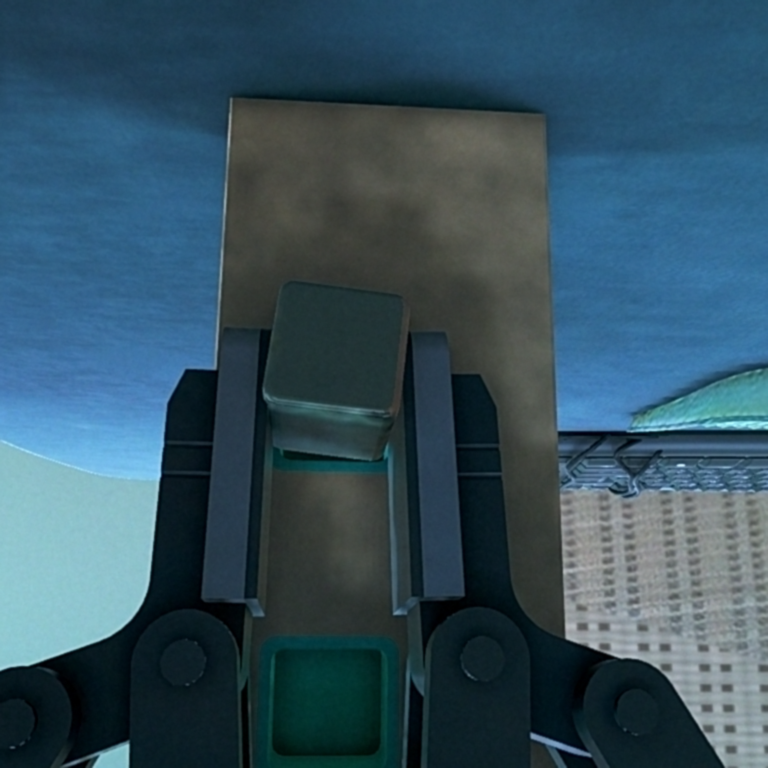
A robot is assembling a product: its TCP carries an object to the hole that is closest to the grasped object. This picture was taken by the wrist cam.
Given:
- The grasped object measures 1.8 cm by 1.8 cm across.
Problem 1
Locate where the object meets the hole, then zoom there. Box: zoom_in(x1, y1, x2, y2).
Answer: zoom_in(180, 250, 450, 520)
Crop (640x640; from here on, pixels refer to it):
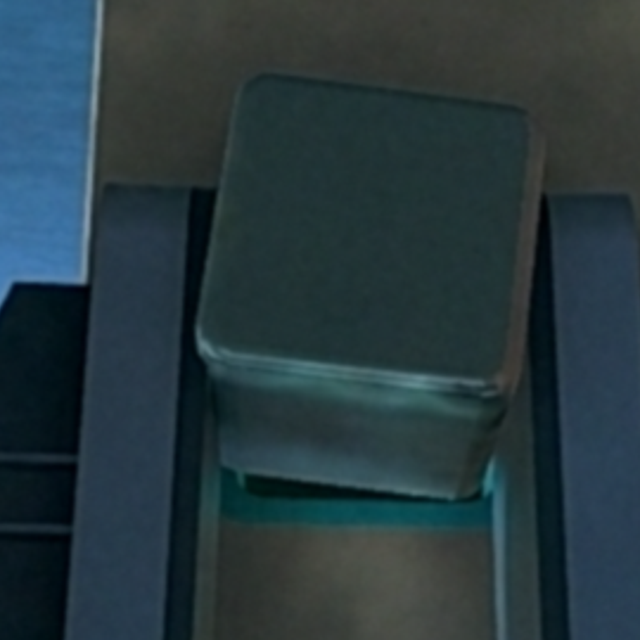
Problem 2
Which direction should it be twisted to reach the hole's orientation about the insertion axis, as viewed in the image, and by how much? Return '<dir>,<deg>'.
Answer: counterclockwise,6
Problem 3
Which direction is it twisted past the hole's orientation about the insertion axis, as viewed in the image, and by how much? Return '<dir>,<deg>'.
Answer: clockwise,6
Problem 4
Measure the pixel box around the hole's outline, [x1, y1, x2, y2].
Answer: [234, 244, 498, 503]
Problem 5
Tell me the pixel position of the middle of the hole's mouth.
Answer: (369, 372)
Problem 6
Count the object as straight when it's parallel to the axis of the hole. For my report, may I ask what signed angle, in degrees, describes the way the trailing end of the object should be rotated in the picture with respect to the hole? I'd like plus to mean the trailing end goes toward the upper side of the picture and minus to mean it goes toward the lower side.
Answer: -7°
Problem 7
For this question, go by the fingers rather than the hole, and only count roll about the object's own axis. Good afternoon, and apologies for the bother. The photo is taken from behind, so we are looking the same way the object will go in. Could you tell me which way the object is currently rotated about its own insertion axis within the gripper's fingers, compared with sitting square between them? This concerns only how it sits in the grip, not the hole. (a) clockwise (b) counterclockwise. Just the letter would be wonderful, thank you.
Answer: a
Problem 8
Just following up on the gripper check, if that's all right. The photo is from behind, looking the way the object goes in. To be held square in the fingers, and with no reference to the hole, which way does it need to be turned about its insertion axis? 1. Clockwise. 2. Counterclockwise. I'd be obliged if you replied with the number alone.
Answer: 2
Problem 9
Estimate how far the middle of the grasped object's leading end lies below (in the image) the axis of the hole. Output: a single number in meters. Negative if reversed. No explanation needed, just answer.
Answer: 0.0022
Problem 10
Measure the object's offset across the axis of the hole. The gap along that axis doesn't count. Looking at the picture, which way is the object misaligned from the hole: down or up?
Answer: Down
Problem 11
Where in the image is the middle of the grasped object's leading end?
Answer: (362, 360)
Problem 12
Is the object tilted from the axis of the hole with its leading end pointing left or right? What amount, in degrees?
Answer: left, 1°
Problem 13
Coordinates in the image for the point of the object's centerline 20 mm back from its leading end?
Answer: (374, 245)
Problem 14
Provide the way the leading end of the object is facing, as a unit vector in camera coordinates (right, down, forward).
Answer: [-0.09, 0.35, 0.93]
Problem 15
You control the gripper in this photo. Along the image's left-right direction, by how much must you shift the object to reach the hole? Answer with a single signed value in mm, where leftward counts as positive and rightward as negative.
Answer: -0.7 mm
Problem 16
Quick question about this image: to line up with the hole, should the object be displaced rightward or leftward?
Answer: It should be displaced rightward.
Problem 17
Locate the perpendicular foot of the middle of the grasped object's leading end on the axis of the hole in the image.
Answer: (373, 328)
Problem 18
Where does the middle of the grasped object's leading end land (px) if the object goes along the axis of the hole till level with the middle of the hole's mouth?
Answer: (359, 401)
